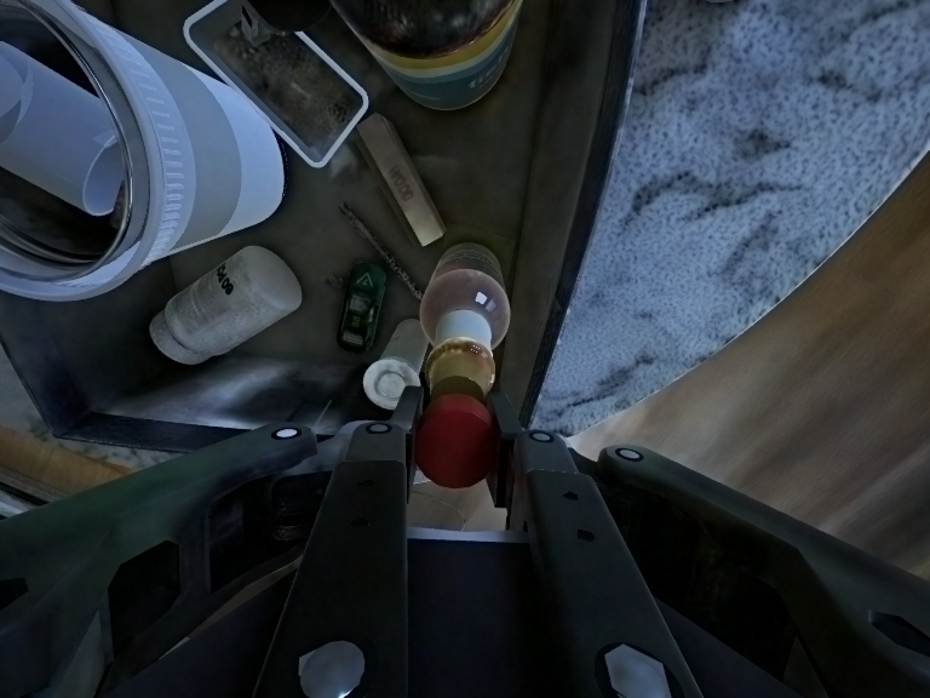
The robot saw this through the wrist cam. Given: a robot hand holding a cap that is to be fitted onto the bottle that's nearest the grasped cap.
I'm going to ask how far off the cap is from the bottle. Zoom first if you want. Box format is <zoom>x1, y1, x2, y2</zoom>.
<zoom>390, 320, 560, 490</zoom>
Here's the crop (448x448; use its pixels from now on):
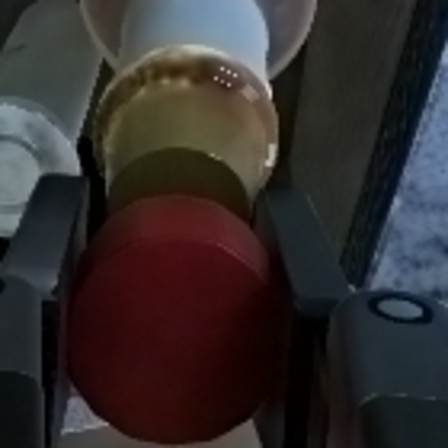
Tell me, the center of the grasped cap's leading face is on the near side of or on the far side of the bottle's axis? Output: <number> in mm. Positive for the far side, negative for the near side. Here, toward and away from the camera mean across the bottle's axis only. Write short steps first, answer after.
Leading end at [174, 288], bottle at [177, 211]
Gap along the axis ≈ 7.9 mm
Pushed straight on, it lands at [177, 251]
Its miss has a component of 39.7 px to the far side
Scale that way ≈ 6.75 px/mm
Offset = 39.7 / 6.75 = 5.9 mm
Answer: 5.9
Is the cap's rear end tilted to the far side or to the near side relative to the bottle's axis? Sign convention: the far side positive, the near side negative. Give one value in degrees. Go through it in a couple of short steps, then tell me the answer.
If it were straight, the cap would be seen about 36° from end-on
It's seen about 23° from end-on
Its rear end leans 36 - 23 = 13° to the near side, so its leading end points to the far side
Answer: -13
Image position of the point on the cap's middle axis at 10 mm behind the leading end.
[175, 325]
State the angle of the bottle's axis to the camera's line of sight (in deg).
32°
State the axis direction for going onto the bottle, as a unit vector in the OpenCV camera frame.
[0.03, -0.41, 0.91]
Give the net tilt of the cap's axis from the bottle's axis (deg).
13°
